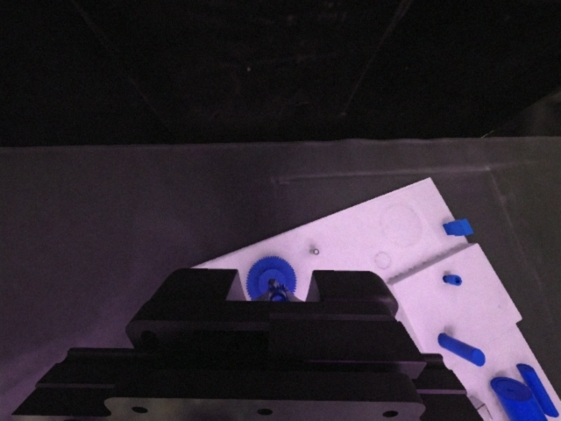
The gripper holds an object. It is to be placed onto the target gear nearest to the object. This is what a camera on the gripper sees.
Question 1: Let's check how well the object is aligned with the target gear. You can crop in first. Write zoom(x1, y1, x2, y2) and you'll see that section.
zoom(220, 250, 320, 350)
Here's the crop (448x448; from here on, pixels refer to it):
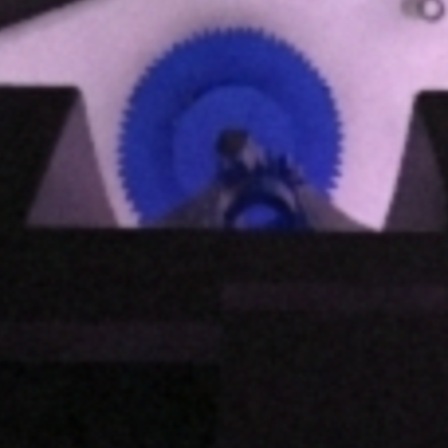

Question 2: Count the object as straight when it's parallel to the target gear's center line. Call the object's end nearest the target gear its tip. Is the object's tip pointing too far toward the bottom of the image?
No

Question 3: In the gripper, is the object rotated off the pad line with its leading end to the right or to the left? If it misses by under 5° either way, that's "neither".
neither

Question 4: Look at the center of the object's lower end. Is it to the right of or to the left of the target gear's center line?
Right

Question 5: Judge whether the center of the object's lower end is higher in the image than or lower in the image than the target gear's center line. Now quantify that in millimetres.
3.8 mm lower

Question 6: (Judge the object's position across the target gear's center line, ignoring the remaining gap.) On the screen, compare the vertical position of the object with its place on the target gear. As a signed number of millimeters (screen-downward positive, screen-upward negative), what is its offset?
+3.8 mm

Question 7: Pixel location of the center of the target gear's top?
[234, 150]

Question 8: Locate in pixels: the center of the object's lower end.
[258, 198]

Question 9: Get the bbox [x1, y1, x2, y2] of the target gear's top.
[169, 82, 298, 220]

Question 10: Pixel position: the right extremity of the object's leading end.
[310, 198]

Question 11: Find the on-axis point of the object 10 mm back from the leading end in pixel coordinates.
[259, 214]

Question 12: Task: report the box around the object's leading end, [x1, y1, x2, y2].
[207, 144, 310, 253]

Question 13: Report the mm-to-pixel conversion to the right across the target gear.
3.9

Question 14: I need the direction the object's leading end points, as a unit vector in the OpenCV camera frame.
[-0.02, 0.14, 0.99]

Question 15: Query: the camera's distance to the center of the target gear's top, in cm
22.0 cm

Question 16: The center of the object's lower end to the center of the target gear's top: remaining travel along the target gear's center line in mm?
Can't tell exactly from nearly end-on: roughly 18 to 41 mm. A side view would help.

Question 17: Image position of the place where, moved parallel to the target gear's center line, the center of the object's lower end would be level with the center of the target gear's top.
[246, 166]

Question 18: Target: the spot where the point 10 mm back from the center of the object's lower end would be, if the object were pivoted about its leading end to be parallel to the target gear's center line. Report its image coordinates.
[263, 209]
